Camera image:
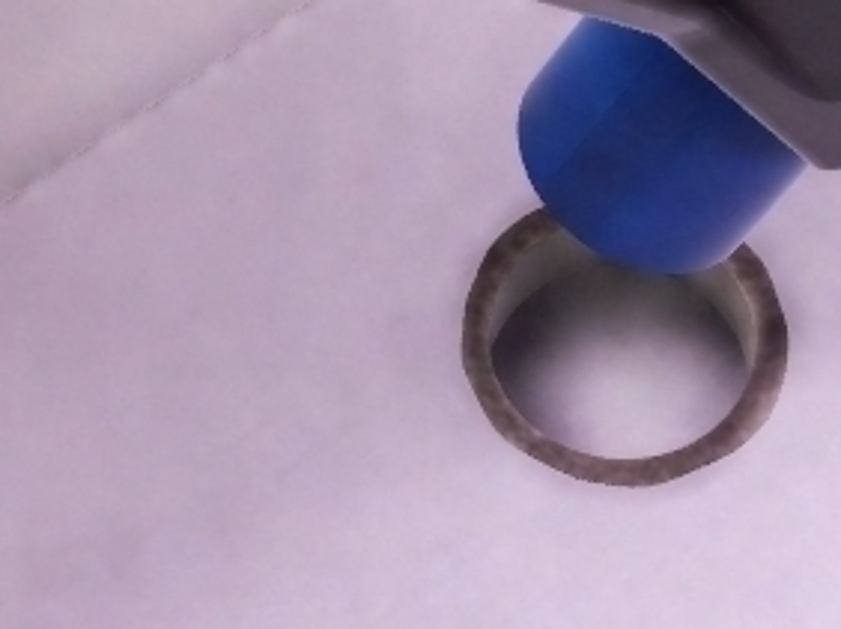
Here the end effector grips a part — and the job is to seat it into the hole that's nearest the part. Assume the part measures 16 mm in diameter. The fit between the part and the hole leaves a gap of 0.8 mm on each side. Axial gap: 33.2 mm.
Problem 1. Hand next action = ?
Swing the part's rear end 22 deg to the left and 10 deg nearer to the camera, pivoting on its lower end. Move the part 3.9 mm further from the camera. Then guide it straight in.
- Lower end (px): (635, 163)
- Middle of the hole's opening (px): (623, 336)
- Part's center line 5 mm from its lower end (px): (670, 121)
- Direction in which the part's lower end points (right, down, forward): [-0.47, 0.49, 0.73]
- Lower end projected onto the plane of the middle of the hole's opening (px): (613, 389)
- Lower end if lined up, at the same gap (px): (645, 107)
